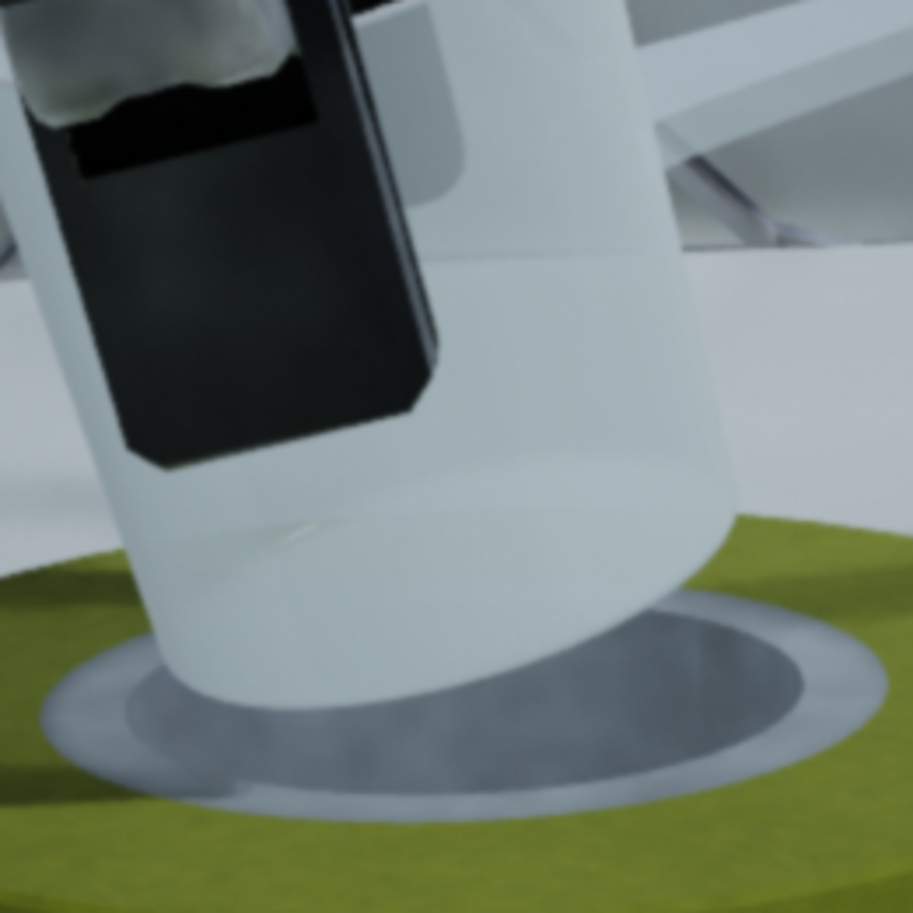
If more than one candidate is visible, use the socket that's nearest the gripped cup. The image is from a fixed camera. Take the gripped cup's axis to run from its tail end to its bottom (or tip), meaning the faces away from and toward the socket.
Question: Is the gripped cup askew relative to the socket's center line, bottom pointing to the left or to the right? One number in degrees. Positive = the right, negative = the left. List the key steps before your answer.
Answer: Bottom at [453, 583]
10 mm back along its center line: [416, 456]
If it were straight, that would be at [447, 448]
The difference has a component of 31.2 px to the left
At about 13.97 px/mm, that's 31.2 / 13.97 = 2.2 mm
Its tail end leans asin(2.2 / 10) = 13° that way, so its bottom points to the right
=> 13
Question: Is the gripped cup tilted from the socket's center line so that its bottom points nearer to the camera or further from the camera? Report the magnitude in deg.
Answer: 5° further
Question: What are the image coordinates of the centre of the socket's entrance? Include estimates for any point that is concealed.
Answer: [463, 692]
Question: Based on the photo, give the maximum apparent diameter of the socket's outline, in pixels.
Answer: 679
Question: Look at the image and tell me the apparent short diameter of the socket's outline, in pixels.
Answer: 193
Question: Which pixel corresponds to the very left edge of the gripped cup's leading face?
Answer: [165, 658]
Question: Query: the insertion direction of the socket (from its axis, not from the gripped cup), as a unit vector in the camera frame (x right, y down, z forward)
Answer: [0.04, 0.97, 0.23]
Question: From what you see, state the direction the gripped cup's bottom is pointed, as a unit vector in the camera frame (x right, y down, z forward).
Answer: [0.26, 0.92, 0.30]
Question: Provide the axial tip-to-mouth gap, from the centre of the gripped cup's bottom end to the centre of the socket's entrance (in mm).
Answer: 7.9
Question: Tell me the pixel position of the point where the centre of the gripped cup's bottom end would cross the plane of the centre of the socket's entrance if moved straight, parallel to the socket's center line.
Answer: [457, 689]
